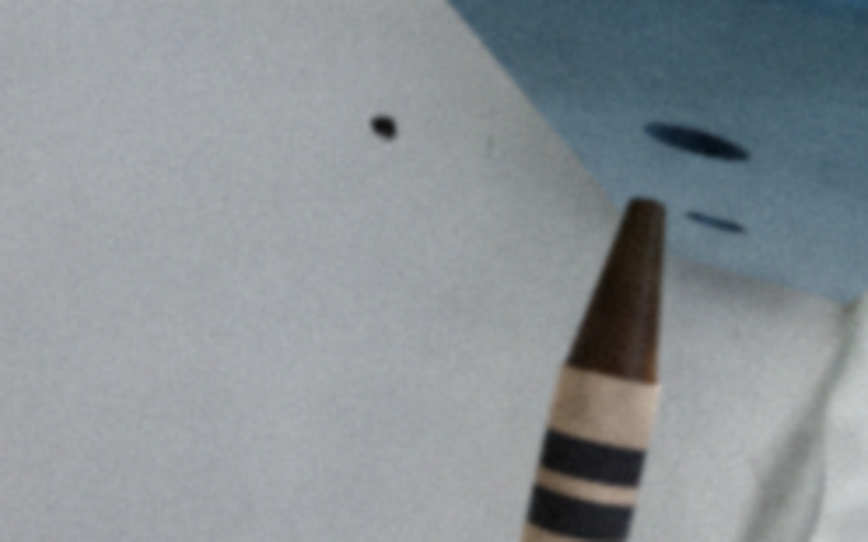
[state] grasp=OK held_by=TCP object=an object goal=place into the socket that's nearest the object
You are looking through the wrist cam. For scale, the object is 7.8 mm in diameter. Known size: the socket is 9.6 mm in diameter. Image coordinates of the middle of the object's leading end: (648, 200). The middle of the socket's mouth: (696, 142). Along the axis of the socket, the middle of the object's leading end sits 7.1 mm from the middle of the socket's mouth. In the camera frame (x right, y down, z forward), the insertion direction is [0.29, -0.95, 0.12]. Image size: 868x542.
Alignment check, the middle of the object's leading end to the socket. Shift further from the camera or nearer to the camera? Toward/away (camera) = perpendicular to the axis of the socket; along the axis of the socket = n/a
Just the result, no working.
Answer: Further
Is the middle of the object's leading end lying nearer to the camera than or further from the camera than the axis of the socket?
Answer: Nearer
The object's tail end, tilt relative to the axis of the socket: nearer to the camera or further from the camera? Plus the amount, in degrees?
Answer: Nearer, 0.6 degrees
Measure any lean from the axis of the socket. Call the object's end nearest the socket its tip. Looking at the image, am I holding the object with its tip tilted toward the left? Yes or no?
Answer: Yes
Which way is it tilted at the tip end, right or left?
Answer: left
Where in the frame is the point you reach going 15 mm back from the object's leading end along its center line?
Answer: (606, 392)
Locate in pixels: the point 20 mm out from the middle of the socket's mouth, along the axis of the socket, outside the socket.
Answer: (631, 366)
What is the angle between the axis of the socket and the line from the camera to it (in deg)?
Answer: 78.2 degrees
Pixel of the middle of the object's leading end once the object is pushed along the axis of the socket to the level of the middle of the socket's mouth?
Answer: (674, 114)
